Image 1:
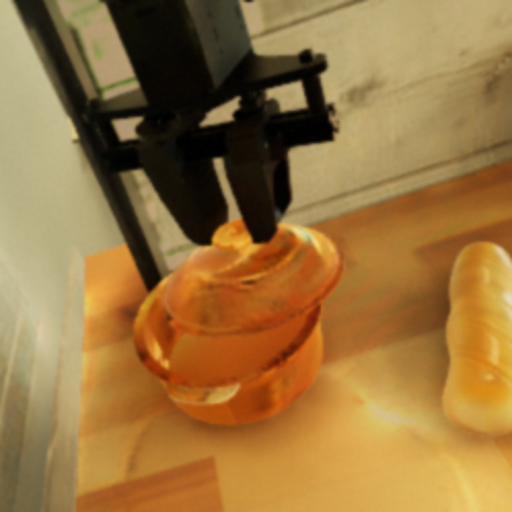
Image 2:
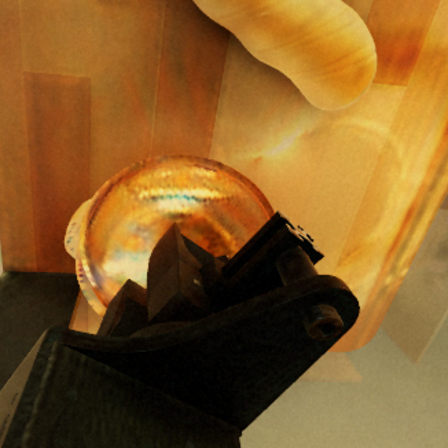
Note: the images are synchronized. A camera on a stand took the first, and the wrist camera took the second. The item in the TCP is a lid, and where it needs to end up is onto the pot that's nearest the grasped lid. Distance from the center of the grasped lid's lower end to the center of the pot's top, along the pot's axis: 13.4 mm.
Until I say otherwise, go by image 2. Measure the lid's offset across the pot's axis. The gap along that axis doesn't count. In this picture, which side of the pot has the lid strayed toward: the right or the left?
It has strayed toward the right.
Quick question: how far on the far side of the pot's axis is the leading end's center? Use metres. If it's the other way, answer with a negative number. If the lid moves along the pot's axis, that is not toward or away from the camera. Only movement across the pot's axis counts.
-0.0151
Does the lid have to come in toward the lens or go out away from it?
out
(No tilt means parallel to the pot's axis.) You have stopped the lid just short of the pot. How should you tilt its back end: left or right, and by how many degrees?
Right, 8°
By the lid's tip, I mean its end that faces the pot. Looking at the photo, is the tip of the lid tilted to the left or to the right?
To the right.
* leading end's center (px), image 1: (250, 277)
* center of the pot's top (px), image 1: (224, 309)
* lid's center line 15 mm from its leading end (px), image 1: (240, 249)
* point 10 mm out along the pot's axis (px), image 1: (219, 294)
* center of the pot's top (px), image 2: (171, 267)
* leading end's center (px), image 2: (177, 253)
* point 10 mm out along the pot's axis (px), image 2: (174, 279)
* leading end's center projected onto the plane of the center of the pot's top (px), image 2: (174, 238)
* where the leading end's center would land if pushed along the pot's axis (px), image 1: (256, 298)
